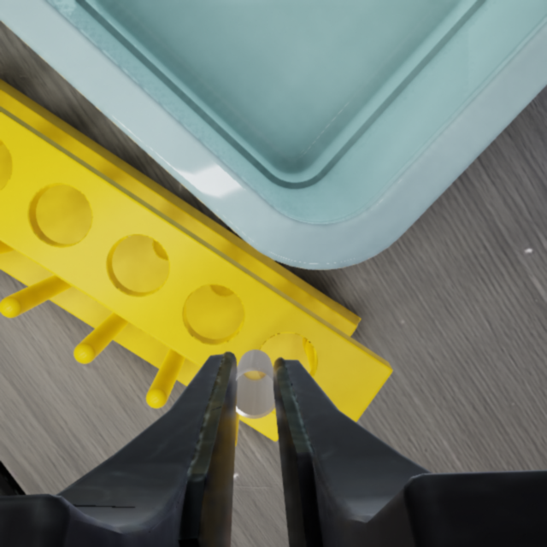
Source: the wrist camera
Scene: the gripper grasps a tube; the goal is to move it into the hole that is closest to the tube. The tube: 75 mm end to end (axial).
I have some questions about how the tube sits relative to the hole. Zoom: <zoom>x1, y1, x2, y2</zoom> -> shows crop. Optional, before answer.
<zoom>180, 270, 390, 480</zoom>
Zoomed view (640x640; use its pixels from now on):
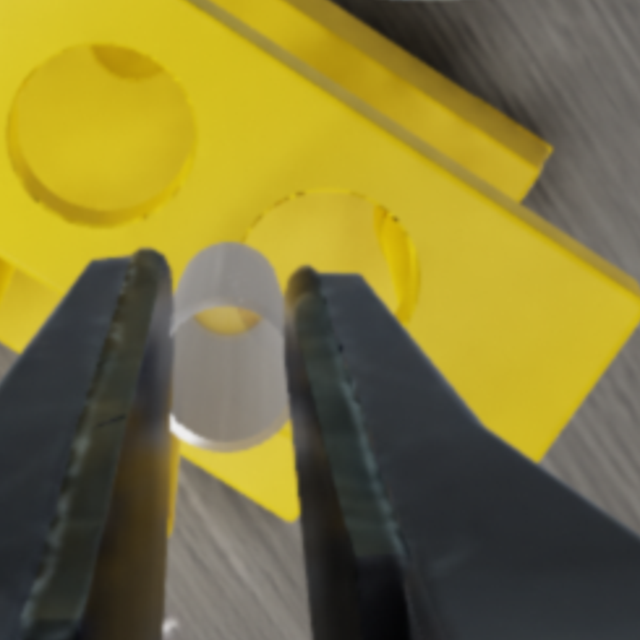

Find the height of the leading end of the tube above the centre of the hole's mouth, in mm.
3.9 mm

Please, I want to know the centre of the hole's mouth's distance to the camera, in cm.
22.5 cm

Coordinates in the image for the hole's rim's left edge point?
[235, 287]

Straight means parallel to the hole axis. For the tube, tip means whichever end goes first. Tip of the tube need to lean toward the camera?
Yes

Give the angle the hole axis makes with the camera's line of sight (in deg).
17°

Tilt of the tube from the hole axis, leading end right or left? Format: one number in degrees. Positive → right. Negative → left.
-1

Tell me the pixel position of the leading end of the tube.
[229, 287]

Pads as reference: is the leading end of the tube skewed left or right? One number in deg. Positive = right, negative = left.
0

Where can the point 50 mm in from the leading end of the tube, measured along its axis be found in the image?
[227, 336]

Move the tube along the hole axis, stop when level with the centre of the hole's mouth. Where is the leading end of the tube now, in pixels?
[229, 278]

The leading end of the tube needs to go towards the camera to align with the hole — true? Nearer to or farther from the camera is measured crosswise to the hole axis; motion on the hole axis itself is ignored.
No

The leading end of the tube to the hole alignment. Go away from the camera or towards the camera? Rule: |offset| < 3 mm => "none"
none

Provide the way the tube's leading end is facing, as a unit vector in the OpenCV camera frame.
[-0.03, 0.06, 1.00]

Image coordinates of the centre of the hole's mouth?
[326, 280]
